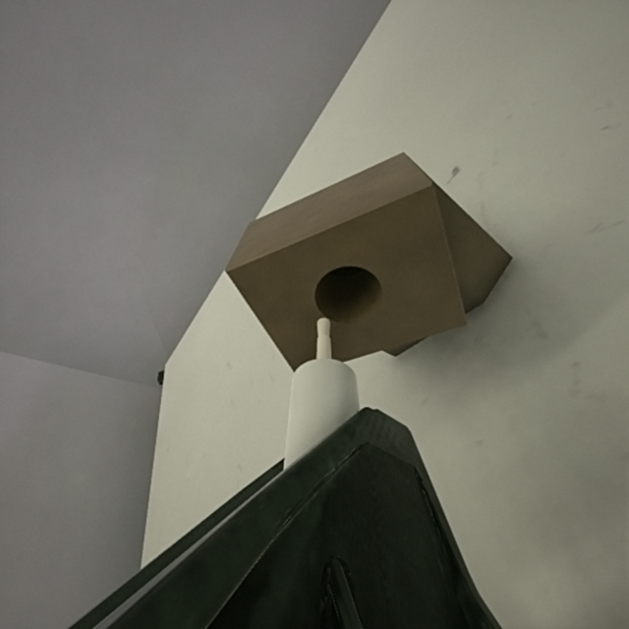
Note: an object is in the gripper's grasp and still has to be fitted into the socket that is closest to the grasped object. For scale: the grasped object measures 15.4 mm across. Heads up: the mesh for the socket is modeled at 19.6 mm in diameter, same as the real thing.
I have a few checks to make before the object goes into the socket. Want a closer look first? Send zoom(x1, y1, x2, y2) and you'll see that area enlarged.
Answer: zoom(200, 220, 480, 500)
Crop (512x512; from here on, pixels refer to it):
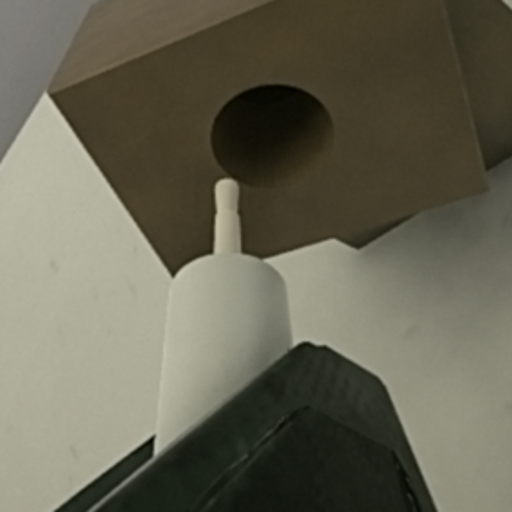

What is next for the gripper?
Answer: Shift the object 8 mm right and 7 mm to the near side. Then guide it straight in.
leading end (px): (226, 184)
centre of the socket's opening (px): (272, 139)
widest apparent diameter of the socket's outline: 124 px
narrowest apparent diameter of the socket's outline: 104 px
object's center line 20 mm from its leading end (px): (228, 271)
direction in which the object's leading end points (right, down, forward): [0.01, -0.57, 0.82]
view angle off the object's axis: 36.2°
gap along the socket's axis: 2 mm
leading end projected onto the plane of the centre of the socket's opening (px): (227, 176)
